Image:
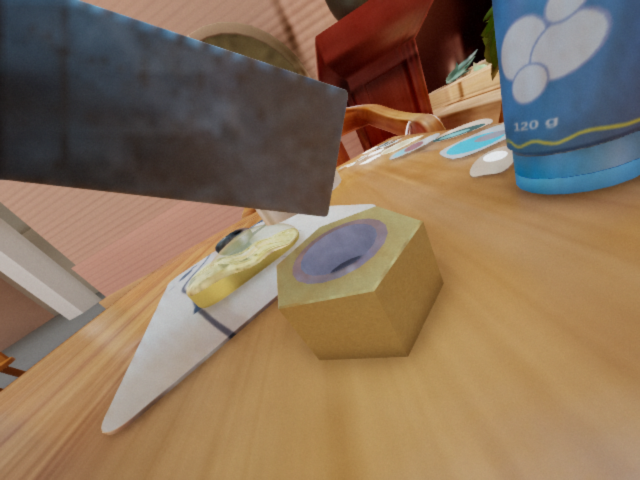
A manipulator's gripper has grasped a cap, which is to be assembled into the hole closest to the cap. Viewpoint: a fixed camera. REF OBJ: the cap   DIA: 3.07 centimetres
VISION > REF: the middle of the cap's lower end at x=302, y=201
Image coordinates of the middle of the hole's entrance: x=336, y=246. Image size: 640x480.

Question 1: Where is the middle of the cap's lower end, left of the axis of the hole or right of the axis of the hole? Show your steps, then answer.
Leading end at x=302, y=201, hole at x=336, y=246
Gap along the axis ≈ 22.5 mm
Pushed straight in, it lands at x=330, y=250
Its miss has a component of 6.8 px left
Scale that way ≈ 2.5 px/mm
Offset = 6.8 / 2.5 = 2.7 mm
Answer: left
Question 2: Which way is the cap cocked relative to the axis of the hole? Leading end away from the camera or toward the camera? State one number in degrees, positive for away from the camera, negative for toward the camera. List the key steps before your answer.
If it were straight, the cap would be seen about 80° from end-on
It's seen about 81° from end-on
Its top leans 81 - 80 = 1° away from the camera, so its leading end points toward the camera
Answer: -1
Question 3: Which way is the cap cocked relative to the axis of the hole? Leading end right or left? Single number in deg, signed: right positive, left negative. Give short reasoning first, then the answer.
Leading end at x=302, y=201
10 mm back along its center line: x=287, y=175
If it were straight, that would be at x=288, y=175
The difference has a component of 0.7 px left
At about 2.93 px/mm, that's 0.7 / 2.93 = 0.2 mm
Its top leans asin(0.2 / 10) = 1° that way, so its leading end points right
Answer: 1
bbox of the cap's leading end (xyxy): [266, 178, 341, 225]
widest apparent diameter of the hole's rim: 84 px
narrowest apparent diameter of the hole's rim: 37 px
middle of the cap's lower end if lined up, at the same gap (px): x=309, y=197
